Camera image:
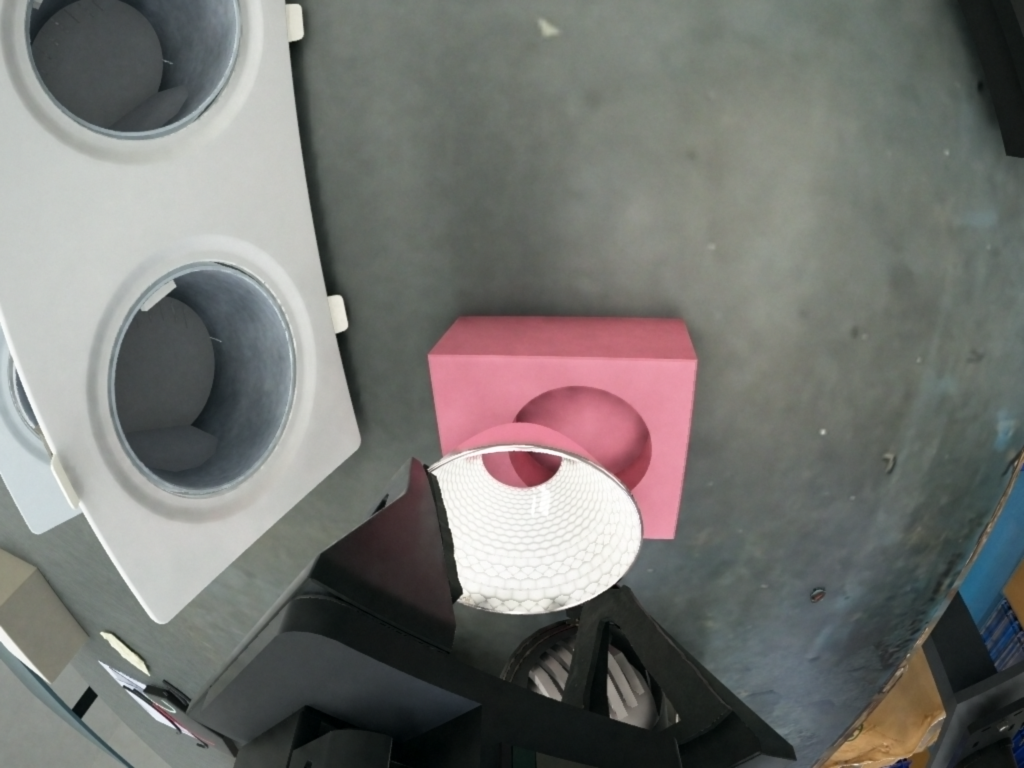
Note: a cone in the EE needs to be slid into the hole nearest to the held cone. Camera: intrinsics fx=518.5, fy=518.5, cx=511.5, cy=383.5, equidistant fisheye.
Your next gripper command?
Swing the cone's rear end 9 degrees to the left and 3 degrees toward the viewer, pivoting on its leading end. Move the cone 19.6 mm to the right. Then guide it straight in.
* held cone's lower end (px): [521, 457]
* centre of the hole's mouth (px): [579, 451]
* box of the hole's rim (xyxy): [507, 386, 651, 506]
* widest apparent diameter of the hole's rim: 144 px
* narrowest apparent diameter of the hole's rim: 120 px
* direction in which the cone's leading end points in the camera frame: [0.04, -0.51, 0.86]
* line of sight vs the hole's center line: 34 degrees
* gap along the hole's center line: 12.4 mm
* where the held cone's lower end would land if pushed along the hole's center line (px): [527, 439]
